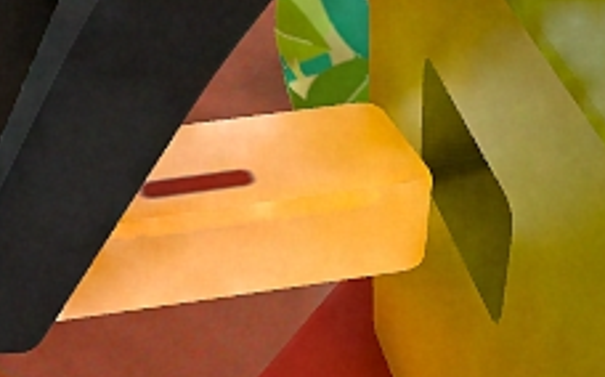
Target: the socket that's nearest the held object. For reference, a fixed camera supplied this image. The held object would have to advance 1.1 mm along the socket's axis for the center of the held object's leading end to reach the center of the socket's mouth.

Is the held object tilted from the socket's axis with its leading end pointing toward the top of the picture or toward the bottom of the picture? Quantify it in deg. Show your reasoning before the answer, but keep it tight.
Leading end at (404,180)
20 mm back along its center line: (205,207)
If it were straight, that would be at (208,228)
The difference has a component of 20.1 px toward the top of the picture
At about 10.65 px/mm, that's 20.1 / 10.65 = 1.9 mm
Its back end leans asin(1.9 / 20) = 5° that way, so its leading end points toward the bottom of the picture
Answer: Down, 5°
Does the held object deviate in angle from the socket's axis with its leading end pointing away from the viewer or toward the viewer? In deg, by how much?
Away, 5°
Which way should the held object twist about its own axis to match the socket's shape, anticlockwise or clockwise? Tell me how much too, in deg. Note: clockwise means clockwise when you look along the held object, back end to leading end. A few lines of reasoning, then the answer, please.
Across its leading end, its midline runs from (400,225) to (408,131)
Matched to the socket, that would run from (398,221) to (411,136)
So it's rolled about 11° anticlockwise
Answer: Clockwise, 11°
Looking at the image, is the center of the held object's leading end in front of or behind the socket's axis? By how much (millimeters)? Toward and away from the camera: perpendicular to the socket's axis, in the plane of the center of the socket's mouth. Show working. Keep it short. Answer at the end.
Leading end at (404,180), socket at (460,189)
Gap along the axis ≈ 1.1 mm
Pushed straight in, it lands at (415,177)
Its miss has a component of 43.4 px away from the viewer
Scale that way ≈ 2.91 px/mm
Offset = 43.4 / 2.91 = 14.9 mm
Answer: Behind, 14.9 mm
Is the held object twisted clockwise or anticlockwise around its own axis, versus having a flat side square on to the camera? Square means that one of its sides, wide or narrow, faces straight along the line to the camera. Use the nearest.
Clockwise
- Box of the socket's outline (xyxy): [420, 49, 515, 333]
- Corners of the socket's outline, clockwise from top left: (423,49), (515,211), (499,333), (420,172)
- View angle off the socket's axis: 74°
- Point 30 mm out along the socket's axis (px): (117,272)
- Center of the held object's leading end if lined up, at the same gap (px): (448,192)
